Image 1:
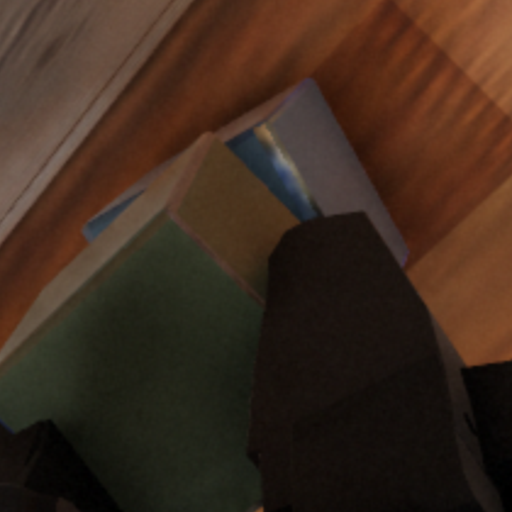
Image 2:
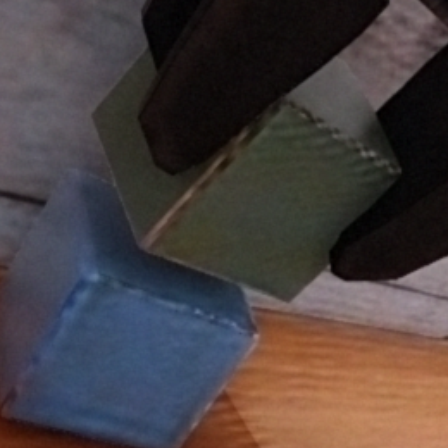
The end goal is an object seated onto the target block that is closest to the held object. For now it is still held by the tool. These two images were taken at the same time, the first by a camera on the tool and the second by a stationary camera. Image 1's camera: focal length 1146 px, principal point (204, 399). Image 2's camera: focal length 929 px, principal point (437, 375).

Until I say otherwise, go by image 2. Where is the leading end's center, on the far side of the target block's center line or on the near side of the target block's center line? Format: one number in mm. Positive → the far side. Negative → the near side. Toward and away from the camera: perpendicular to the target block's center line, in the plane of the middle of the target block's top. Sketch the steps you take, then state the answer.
Image 2: leading end at (191, 212), target block at (166, 249)
Image 1: leading end at (208, 297), target block at (225, 277)
Let g be the gap along the axis, d the offset away from image 2's camera, and s the offset to the right in image 2
s ≈ 0.0 mm
In image 2 it looks 6.9 mm out along the axis: 0.9 g + 0.44 d = 6.9
In image 1 it looks 3.1 mm out along the axis: 0.43 g - 0.67 d - 0.6 s = 3.1
Solving: g = 7.6 mm, d = 0.2 mm
Answer: +0.2

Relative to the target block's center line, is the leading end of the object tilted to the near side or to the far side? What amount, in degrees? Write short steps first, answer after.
If it were straight, the object would be seen about 66° from end-on
It's seen about 65° from end-on
Its tail end leans 66 - 65 = 1° to the near side, so its leading end points to the far side
Answer: far side, 1°

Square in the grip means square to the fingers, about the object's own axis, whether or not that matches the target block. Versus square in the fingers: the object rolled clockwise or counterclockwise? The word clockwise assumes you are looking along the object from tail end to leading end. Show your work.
Across its leading end, its midline runs from (111, 178) to (259, 242)
Square in the fingers, that would run from (107, 164) to (264, 254)
So it's rolled about 12° counterclockwise
Answer: counterclockwise

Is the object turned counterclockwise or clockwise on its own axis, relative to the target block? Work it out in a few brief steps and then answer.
Across its leading end, its midline runs from (111, 178) to (259, 242)
Matched to the target block, that would run from (107, 164) to (264, 254)
So it's rolled about 12° counterclockwise
Answer: counterclockwise
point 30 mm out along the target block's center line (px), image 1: (150, 374)
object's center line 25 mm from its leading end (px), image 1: (176, 387)
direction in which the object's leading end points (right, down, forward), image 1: [0.13, -0.45, 0.88]
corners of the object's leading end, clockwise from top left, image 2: (86, 111), (232, 182), (289, 307), (138, 252)
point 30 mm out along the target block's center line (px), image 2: (269, 96)
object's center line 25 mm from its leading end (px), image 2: (298, 99)
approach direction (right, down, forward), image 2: [-0.61, 0.70, 0.38]
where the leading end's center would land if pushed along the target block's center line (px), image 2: (167, 249)
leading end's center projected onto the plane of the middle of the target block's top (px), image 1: (225, 276)

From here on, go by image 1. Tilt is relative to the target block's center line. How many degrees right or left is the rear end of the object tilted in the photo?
8° right.

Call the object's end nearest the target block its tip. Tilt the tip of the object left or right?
Right
